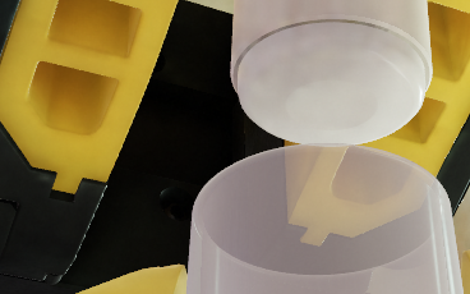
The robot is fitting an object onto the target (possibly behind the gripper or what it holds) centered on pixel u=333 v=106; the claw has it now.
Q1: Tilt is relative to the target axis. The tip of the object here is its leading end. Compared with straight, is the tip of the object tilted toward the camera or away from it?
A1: The tip is tilted 5° away from the camera.

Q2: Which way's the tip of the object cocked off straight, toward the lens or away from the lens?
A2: Away

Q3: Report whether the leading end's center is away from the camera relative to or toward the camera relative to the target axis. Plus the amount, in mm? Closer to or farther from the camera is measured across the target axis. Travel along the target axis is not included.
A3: toward, 1.9 mm

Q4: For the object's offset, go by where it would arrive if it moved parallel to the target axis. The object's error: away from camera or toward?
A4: Toward the camera.
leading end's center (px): [321, 216]
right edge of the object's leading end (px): [450, 211]
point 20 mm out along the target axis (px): [340, 280]
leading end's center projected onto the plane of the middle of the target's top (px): [317, 97]
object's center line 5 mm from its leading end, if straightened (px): [322, 263]
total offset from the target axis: 2.5 mm
